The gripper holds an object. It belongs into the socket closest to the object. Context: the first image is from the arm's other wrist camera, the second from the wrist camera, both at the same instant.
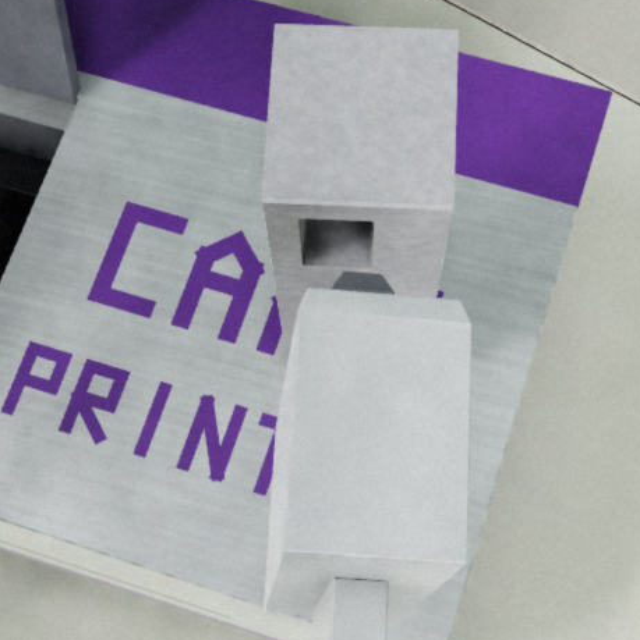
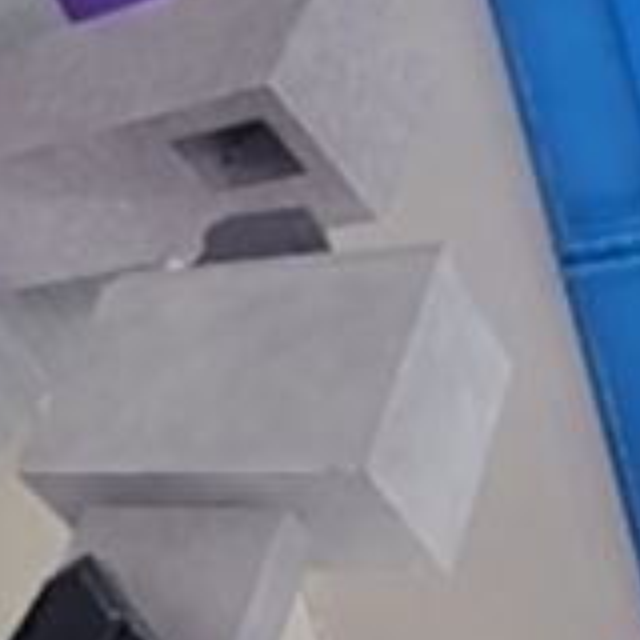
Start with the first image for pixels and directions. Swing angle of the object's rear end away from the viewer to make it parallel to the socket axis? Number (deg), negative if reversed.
1
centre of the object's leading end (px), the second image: (278, 223)
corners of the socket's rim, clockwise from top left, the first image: (298, 218), (373, 221), (371, 268), (302, 265)
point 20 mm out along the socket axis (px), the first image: (328, 380)
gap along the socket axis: 9.9 mm
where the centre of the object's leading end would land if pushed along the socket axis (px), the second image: (306, 162)
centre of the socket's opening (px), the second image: (237, 157)
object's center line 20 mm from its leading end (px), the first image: (350, 435)
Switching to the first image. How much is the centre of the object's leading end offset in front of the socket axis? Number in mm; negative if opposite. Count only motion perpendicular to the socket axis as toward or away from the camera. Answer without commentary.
8.9
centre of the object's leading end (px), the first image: (357, 288)
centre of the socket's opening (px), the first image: (336, 244)
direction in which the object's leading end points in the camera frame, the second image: [0.32, -0.75, 0.57]
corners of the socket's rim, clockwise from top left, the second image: (167, 141), (262, 116), (309, 173), (214, 194)
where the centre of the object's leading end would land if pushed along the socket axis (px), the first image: (361, 218)
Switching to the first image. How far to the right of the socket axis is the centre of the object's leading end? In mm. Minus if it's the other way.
3.1
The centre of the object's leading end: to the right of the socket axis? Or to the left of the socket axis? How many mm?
3.1 mm right
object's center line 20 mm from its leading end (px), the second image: (221, 358)
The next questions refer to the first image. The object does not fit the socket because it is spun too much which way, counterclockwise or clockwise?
clockwise
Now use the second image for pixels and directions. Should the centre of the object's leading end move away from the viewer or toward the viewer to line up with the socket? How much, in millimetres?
5.0 mm away
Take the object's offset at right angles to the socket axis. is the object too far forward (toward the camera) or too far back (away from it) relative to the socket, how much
too far forward, 5.0 mm
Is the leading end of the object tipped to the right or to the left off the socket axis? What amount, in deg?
1 deg left
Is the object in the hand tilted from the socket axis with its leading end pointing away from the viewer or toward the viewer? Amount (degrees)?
1 deg away
